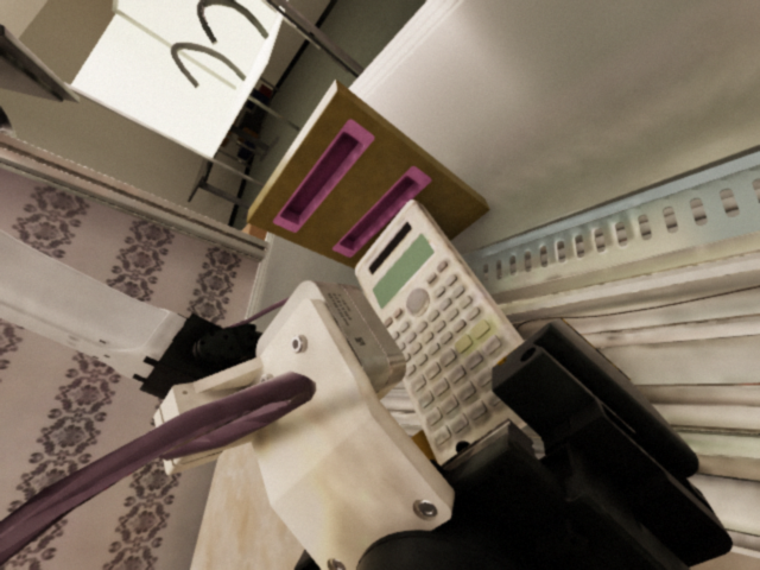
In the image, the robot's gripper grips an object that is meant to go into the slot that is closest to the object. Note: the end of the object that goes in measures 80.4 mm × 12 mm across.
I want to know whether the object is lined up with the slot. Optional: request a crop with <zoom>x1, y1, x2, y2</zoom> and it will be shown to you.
<zoom>210, 70, 630, 490</zoom>
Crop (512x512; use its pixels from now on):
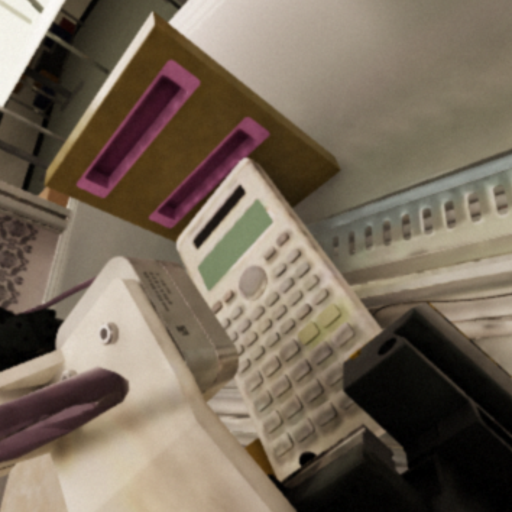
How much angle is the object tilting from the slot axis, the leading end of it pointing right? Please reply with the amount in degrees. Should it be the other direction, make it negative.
-13
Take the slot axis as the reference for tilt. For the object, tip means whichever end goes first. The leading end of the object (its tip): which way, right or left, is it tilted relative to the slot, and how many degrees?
Left, 13°
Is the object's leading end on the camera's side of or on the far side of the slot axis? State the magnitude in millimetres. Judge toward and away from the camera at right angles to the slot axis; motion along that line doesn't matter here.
far side, 13.9 mm
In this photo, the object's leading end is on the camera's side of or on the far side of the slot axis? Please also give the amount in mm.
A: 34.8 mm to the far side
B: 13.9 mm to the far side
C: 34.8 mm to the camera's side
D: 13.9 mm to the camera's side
B
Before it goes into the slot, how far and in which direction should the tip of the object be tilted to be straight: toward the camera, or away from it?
5° toward the camera
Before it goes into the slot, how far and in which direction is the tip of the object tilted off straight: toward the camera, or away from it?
5° away from the camera
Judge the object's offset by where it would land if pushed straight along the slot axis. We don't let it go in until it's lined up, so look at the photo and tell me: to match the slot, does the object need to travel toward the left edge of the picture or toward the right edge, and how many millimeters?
Toward the left edge, 3.2 mm
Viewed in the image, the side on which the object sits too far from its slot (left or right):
Right
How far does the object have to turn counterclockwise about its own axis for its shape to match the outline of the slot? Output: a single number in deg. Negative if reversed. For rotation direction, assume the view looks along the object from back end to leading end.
0
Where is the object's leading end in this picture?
x=213, y=203
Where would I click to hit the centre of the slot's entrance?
x=204, y=179
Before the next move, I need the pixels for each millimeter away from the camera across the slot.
1.1
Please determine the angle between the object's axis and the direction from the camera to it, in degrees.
43°
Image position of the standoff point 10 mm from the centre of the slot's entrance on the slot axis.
x=206, y=189
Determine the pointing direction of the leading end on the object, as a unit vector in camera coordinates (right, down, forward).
[-0.33, -0.68, 0.65]
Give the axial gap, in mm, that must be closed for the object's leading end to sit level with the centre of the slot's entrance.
9.9 mm
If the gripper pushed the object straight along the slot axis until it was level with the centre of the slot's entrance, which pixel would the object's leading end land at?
x=211, y=193
